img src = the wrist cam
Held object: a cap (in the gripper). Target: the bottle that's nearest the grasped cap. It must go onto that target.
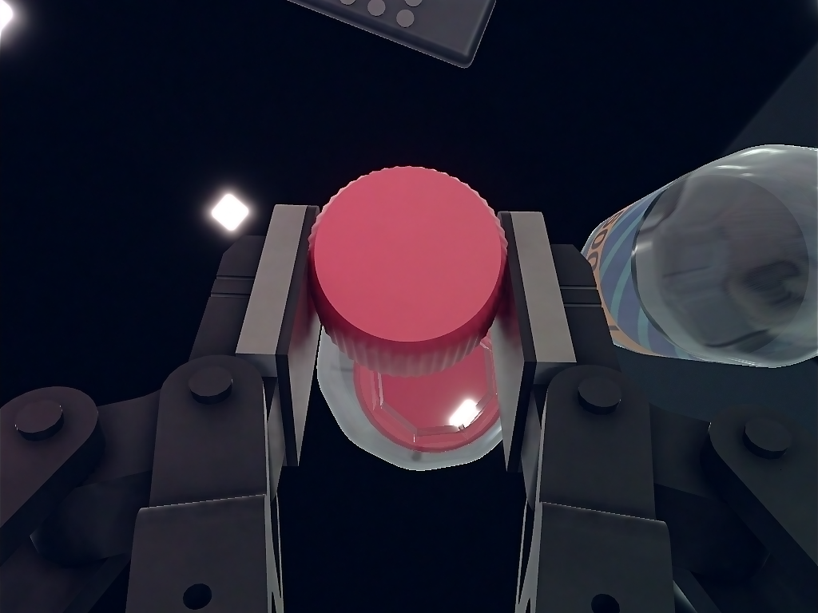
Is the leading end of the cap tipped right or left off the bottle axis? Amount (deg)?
Left, 1.0 degrees
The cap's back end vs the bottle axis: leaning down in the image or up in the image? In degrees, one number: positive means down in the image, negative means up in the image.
-15.7
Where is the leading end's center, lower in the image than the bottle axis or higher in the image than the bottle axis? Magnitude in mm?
Higher, 15.8 mm
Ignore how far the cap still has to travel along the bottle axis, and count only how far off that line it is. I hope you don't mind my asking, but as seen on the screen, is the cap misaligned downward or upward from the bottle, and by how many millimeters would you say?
Upward, 15.8 mm
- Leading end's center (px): (406, 286)
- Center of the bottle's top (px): (435, 377)
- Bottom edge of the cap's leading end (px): (407, 377)
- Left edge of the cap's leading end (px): (313, 285)
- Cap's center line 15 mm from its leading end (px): (407, 253)
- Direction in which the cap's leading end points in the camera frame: [-0.01, 0.29, 0.96]
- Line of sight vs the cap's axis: 18.5 degrees
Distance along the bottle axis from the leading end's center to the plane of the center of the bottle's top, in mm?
Hard to tell from nearly end-on: probably 5 to 21 mm. A look from the side would help.
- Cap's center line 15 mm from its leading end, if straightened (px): (405, 281)
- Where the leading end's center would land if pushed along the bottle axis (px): (407, 290)
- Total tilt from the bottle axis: 15.8 degrees
